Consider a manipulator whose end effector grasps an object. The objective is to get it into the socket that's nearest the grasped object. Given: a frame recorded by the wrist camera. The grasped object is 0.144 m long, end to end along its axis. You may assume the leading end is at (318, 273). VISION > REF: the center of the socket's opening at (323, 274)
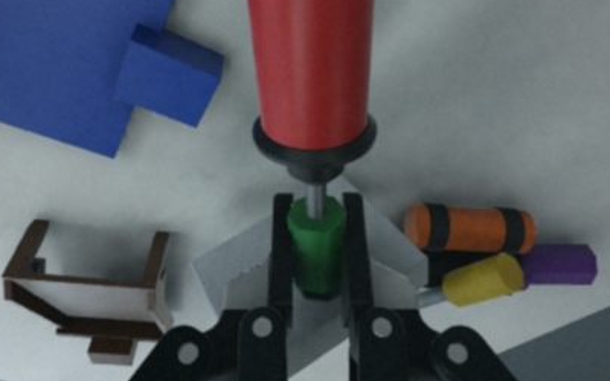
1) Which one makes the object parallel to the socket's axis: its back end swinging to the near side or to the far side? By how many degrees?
4° to the near side
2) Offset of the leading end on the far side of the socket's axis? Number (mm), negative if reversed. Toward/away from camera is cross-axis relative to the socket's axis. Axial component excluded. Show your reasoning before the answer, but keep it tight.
Leading end at (318, 273), socket at (323, 274)
Gap along the axis ≈ 16.4 mm
Pushed straight in, it lands at (326, 298)
Its miss has a component of 23.4 px to the near side
Scale that way ≈ 2.38 px/mm
Offset = 23.4 / 2.38 = 9.8 mm
=> -9.8
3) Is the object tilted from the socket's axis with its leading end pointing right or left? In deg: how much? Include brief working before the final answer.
Leading end at (318, 273)
50 mm back along its center line: (315, 150)
If it were straight, that would be at (283, 165)
The difference has a component of 34.7 px right
At about 3.9 px/mm, that's 34.7 / 3.9 = 8.9 mm
Its back end leans asin(8.9 / 50) = 10° that way, so its leading end points left
=> 10° left
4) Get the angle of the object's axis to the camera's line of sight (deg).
39
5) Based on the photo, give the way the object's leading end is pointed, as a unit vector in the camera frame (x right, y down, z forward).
[0.04, 0.76, 0.64]
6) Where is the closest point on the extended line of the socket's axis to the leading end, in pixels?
(315, 248)
